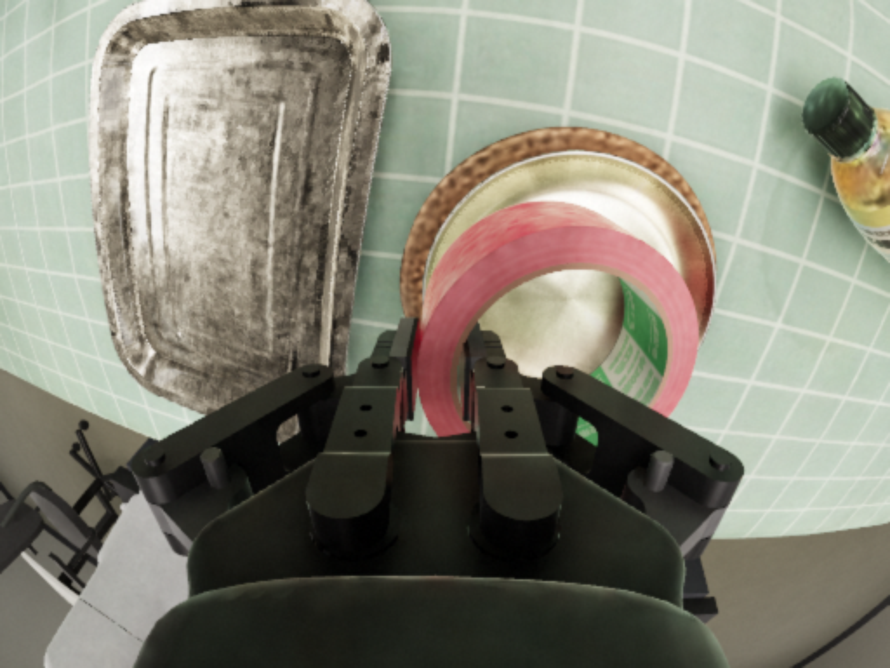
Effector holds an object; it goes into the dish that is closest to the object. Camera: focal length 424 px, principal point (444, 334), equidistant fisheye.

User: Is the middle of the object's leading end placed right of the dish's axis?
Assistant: no
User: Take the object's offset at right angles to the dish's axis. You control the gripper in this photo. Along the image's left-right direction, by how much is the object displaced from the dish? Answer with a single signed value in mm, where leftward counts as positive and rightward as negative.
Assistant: +15.6 mm
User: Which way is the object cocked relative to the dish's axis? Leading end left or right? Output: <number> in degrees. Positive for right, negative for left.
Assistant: -9
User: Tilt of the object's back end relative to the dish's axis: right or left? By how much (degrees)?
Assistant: 9 deg right
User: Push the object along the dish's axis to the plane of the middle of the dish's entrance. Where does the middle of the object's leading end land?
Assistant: (540, 310)
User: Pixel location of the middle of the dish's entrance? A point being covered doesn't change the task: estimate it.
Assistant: (576, 309)
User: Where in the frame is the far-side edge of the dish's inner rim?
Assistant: (594, 421)
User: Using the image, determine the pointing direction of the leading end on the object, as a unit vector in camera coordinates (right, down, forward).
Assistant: [0.00, -0.46, 0.89]
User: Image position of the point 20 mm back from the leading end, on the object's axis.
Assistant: (552, 343)
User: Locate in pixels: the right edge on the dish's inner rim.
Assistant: (713, 279)
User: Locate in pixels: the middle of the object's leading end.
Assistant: (542, 320)
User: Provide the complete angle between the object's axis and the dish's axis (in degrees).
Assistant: 9
